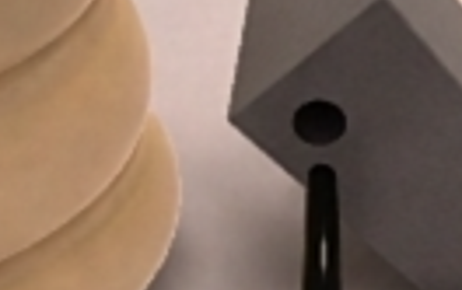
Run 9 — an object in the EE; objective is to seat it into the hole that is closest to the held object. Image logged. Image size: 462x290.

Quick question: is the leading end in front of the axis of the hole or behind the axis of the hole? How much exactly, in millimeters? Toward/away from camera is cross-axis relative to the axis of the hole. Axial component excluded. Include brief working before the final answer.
Leading end at [321, 169], hole at [319, 123]
Gap along the axis ≈ 3.8 mm
Pushed straight in, it lands at [321, 156]
Its miss has a component of 33.4 px away from the viewer
Scale that way ≈ 4.62 px/mm
Offset = 33.4 / 4.62 = 7.2 mm
Answer: 7.2 mm behind

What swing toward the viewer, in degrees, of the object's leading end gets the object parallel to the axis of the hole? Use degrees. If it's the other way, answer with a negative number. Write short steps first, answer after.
Leading end at [321, 169]
20 mm back along its center line: [321, 244]
If it were straight, that would be at [320, 244]
The difference has a component of 0.8 px toward the viewer
At about 4.57 px/mm, that's 0.8 / 4.57 = 0.2 mm
Its rear end leans asin(0.2 / 20) = 1° that way, so its leading end points away from the viewer
Answer: 1
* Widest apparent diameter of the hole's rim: 55 px
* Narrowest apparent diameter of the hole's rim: 46 px
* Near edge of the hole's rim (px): [319, 99]
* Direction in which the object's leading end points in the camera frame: [-0.02, -0.69, 0.72]
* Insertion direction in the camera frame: [-0.01, -0.70, 0.72]
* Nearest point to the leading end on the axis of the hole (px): [319, 135]
